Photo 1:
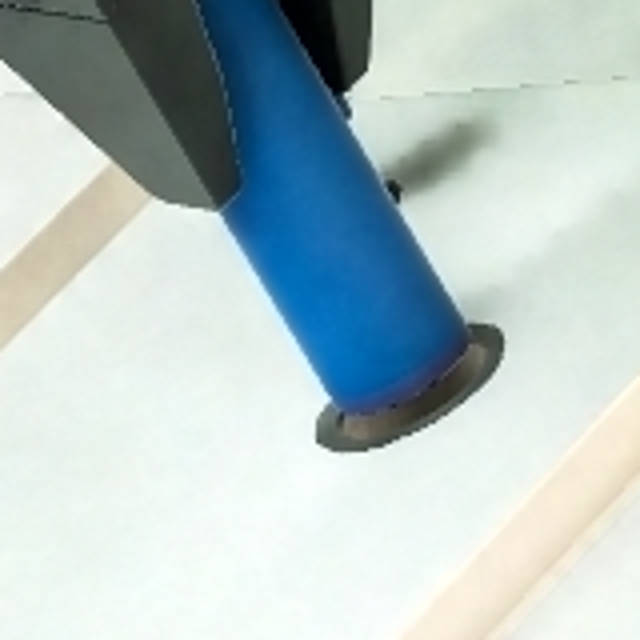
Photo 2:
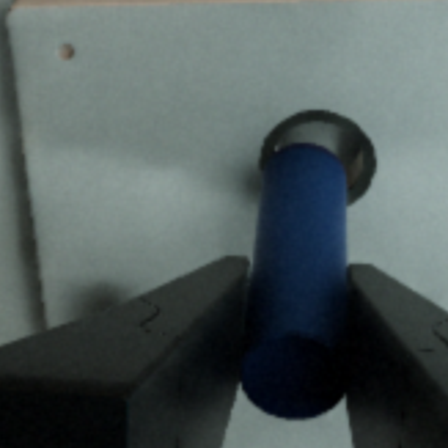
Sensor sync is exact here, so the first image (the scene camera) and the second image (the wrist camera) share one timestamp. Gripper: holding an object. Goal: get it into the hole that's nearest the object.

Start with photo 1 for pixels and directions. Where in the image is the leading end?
[403, 371]
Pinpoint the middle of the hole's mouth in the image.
[411, 387]
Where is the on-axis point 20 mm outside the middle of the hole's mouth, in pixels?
[318, 230]
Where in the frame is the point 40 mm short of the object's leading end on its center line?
[216, 54]
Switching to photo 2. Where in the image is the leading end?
[303, 178]
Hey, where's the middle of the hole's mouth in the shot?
[317, 162]
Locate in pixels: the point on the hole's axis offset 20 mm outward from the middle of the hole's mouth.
[315, 229]
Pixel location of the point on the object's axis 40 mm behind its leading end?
[295, 331]
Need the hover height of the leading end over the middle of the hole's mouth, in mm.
0.2 mm
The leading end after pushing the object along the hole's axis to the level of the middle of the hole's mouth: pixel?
[304, 177]
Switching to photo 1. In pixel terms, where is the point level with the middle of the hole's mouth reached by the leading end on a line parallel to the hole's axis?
[404, 372]
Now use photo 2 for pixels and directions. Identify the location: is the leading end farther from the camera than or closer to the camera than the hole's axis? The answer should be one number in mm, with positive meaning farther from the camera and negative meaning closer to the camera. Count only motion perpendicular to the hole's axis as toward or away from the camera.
+3.5
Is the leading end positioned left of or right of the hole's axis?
Left
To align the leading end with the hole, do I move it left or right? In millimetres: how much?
Right, 2.4 mm
